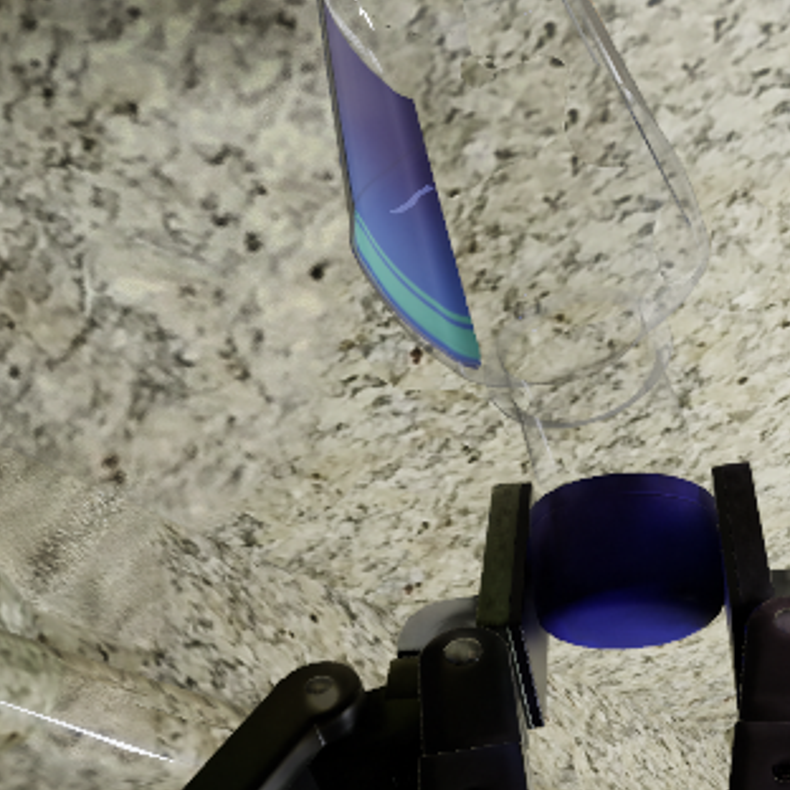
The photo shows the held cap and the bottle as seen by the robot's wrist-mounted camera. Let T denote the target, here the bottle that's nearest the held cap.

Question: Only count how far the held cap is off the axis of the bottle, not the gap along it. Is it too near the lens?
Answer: No
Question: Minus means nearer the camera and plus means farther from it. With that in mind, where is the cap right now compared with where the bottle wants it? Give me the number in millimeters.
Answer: +9 mm
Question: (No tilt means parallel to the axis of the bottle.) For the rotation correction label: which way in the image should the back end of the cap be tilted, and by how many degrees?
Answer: Right, 14°
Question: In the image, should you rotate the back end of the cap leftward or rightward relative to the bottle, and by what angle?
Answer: Rightward, 14°
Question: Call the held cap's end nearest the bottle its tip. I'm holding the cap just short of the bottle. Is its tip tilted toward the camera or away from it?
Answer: Toward the camera.
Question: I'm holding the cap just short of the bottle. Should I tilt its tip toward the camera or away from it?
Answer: Away from the camera.
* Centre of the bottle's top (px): (583, 371)
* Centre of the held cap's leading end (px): (622, 513)
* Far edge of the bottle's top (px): (601, 423)
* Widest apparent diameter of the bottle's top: 177 px
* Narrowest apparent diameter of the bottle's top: 115 px
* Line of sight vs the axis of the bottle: 50°
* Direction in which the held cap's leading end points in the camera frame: [-0.08, -0.88, 0.46]
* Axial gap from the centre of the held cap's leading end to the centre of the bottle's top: 0.024 m
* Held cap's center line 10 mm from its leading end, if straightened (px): (639, 563)
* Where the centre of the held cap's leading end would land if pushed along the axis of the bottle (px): (584, 405)
